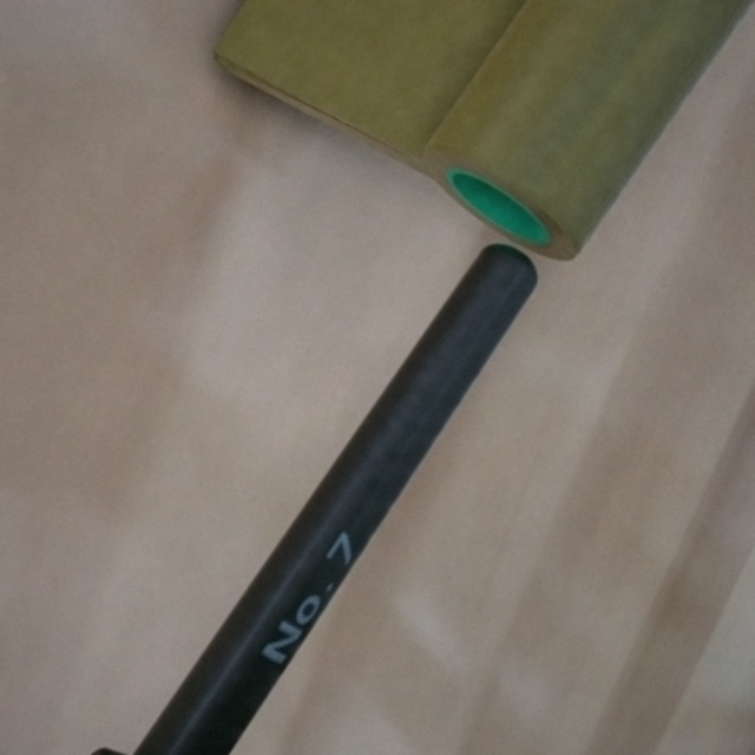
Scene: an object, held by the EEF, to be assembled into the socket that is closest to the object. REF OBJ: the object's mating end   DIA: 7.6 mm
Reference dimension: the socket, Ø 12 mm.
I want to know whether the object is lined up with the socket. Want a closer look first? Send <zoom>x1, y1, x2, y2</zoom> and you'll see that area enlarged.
<zoom>300, 120, 700, 520</zoom>
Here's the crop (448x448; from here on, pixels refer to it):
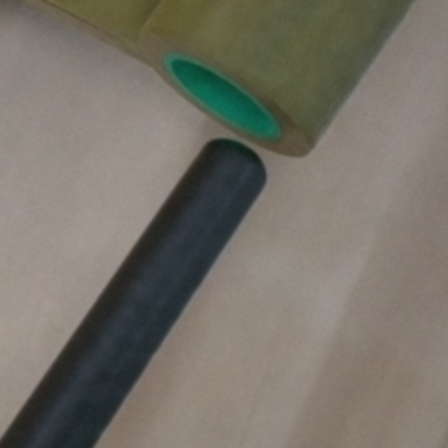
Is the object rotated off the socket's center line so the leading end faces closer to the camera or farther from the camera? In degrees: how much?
Farther, 8°
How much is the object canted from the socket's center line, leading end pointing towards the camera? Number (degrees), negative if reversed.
-8
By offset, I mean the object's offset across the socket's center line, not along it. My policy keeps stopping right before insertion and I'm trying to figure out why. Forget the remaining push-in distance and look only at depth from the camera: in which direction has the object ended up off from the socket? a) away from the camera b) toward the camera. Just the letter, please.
b
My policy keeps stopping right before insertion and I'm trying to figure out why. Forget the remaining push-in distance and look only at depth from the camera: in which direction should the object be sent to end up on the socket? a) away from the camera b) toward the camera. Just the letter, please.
a
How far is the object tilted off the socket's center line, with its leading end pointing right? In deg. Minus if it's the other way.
-1
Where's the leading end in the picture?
(245, 149)
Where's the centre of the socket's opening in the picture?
(221, 97)
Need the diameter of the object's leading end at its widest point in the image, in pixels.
71 px
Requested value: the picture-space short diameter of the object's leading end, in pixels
26 px
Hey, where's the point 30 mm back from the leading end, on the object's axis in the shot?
(68, 411)
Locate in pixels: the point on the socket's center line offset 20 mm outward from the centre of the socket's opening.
(104, 266)
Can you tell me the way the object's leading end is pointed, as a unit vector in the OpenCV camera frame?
[0.56, -0.82, 0.14]
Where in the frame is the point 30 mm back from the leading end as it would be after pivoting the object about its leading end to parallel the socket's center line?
(66, 407)
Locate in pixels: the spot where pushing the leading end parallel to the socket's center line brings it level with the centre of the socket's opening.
(264, 121)
